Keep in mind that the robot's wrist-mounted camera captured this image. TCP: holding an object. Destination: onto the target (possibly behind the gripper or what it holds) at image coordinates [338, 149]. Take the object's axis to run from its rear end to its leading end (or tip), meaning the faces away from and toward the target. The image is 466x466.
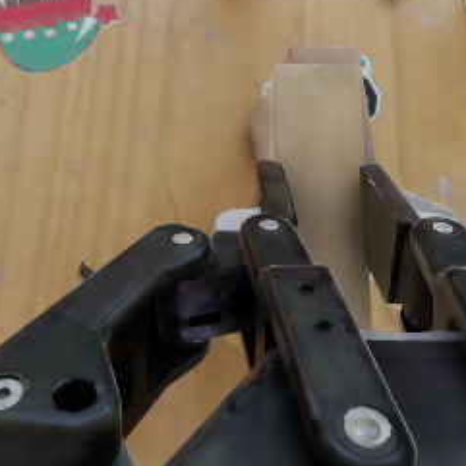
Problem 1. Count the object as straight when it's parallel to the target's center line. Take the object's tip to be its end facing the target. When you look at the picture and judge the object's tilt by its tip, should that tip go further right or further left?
The tip should go further left.

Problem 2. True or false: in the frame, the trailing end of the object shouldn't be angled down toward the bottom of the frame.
True

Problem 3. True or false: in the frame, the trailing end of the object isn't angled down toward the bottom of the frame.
False

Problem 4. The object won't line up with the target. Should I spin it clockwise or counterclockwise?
Spin it 4° counterclockwise.

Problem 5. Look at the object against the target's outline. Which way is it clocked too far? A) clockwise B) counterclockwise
A

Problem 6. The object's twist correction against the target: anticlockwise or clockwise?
The twist correction is anticlockwise.

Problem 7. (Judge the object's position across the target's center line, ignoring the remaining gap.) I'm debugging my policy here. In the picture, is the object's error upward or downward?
Downward

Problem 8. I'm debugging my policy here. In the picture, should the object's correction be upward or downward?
Upward

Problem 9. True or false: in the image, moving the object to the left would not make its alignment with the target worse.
False
